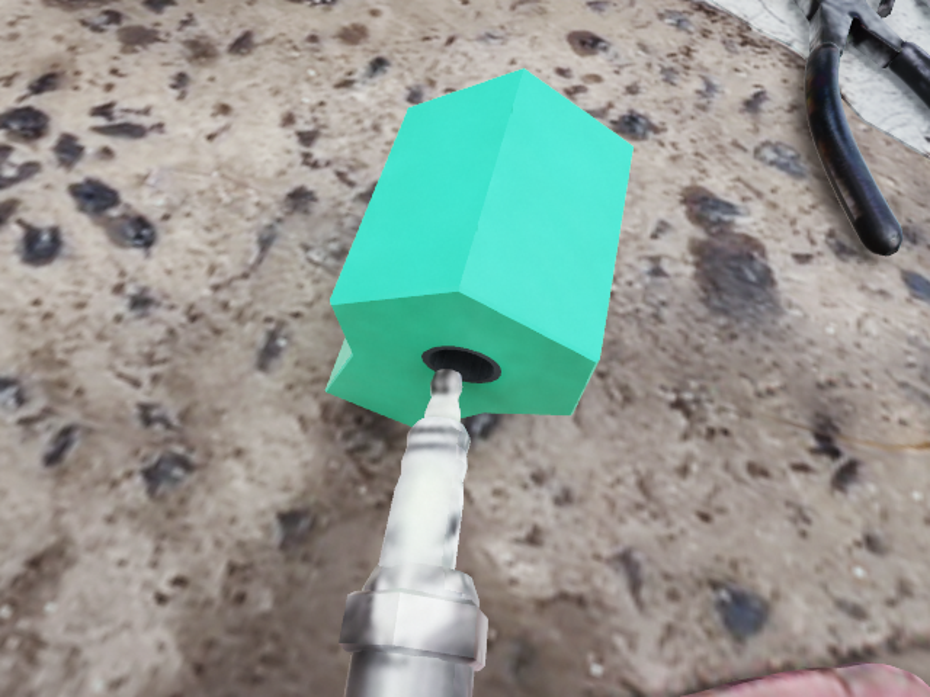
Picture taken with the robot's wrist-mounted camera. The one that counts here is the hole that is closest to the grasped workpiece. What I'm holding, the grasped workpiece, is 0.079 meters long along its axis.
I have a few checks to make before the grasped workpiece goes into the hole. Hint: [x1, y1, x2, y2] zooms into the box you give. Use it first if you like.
[270, 260, 660, 650]
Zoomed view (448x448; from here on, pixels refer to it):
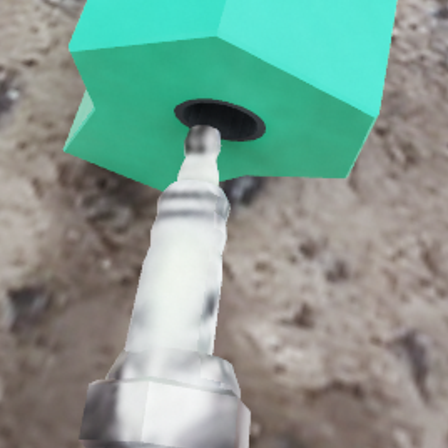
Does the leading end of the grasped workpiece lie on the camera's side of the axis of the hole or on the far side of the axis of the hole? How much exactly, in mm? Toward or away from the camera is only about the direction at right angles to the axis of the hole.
0.4 mm to the far side
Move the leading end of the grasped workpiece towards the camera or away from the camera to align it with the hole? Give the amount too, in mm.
0.4 mm towards
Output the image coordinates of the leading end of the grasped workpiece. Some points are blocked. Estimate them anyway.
(204, 133)
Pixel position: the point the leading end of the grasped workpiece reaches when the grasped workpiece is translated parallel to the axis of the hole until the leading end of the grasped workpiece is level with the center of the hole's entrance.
(208, 118)
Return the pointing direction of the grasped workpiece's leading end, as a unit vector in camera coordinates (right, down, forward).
[0.12, -0.83, 0.55]
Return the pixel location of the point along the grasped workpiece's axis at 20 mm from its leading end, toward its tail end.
(185, 251)
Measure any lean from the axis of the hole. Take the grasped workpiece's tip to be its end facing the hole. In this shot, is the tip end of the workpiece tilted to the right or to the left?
It's tilted to the left.
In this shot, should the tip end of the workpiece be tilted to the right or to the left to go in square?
It should be tilted to the right.
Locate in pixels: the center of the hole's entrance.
(219, 120)
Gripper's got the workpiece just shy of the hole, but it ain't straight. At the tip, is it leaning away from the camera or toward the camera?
Away
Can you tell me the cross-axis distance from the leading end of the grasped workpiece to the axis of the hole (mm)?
1.9
